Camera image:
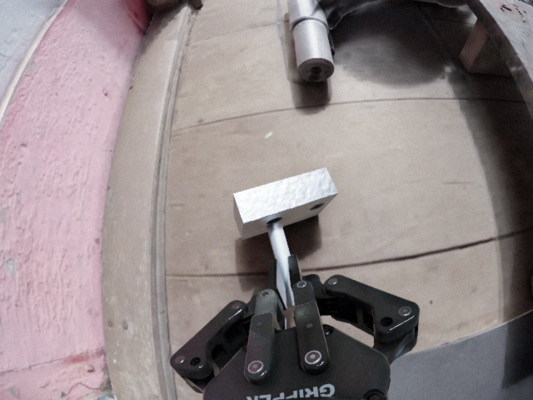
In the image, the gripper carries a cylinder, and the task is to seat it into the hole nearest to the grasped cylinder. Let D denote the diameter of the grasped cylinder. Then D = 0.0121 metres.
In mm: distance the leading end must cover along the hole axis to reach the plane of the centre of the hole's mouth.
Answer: 2 mm

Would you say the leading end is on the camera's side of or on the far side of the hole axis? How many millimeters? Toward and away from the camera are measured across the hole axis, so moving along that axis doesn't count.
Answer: Can't tell exactly from this view: somewhere between 7 mm to the camera's side and 8 mm to the far side. A closer look or another angle would help.

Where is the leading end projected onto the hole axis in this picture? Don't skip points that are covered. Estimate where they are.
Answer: (275, 223)

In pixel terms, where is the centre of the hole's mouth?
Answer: (274, 220)

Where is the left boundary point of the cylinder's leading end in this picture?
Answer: (266, 225)

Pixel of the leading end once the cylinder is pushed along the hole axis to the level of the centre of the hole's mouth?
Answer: (272, 221)

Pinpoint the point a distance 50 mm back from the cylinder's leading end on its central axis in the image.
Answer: (290, 284)

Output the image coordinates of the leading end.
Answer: (273, 223)

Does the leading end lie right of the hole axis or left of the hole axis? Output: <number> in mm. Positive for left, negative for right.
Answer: 2

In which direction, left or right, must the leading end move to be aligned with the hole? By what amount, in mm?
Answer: Right, 2 mm

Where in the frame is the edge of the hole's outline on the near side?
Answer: (273, 218)

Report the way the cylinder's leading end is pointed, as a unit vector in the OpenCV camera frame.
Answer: [-0.25, -0.93, 0.28]
